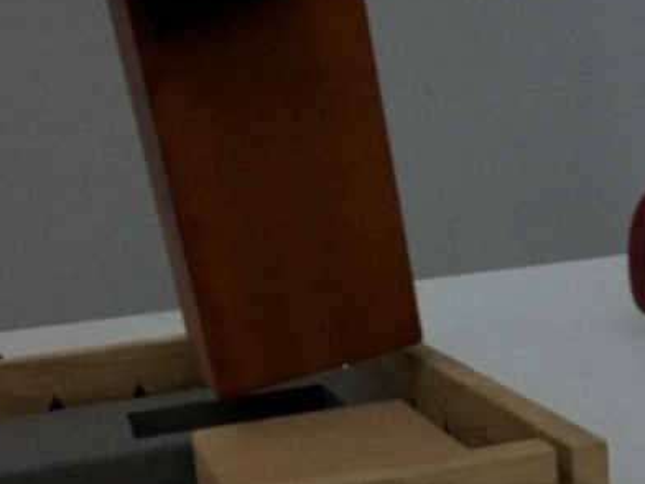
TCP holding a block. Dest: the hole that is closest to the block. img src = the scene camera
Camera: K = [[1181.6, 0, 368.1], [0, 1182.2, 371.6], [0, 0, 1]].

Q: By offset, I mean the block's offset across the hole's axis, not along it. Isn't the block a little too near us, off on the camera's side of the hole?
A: Yes
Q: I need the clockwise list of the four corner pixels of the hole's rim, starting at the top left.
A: [125, 413], [321, 383], [348, 406], [134, 439]
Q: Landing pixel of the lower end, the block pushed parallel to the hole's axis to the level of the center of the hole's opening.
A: [314, 416]
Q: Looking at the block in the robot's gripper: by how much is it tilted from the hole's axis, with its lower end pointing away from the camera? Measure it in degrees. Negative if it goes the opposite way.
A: 5
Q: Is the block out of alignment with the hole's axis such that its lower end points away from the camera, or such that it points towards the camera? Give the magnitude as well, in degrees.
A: 5° away
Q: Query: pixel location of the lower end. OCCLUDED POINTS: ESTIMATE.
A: [309, 359]
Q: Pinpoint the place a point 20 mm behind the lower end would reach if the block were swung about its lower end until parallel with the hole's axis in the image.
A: [293, 210]
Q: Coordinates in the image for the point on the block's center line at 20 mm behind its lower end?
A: [279, 214]
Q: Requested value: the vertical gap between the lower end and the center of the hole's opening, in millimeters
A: 7.9
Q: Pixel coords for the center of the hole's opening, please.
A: [234, 409]
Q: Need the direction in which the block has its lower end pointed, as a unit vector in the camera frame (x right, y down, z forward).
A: [0.18, 0.93, 0.31]
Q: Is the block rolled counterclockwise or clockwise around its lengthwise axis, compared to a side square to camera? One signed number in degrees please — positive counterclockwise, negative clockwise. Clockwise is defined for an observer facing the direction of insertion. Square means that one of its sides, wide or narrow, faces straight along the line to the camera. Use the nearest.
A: 14
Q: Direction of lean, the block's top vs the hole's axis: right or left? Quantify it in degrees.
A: 6° left
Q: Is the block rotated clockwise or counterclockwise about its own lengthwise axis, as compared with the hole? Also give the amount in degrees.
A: 4° counterclockwise
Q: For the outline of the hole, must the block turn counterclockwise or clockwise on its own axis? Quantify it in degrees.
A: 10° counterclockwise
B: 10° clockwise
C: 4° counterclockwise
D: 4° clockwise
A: D
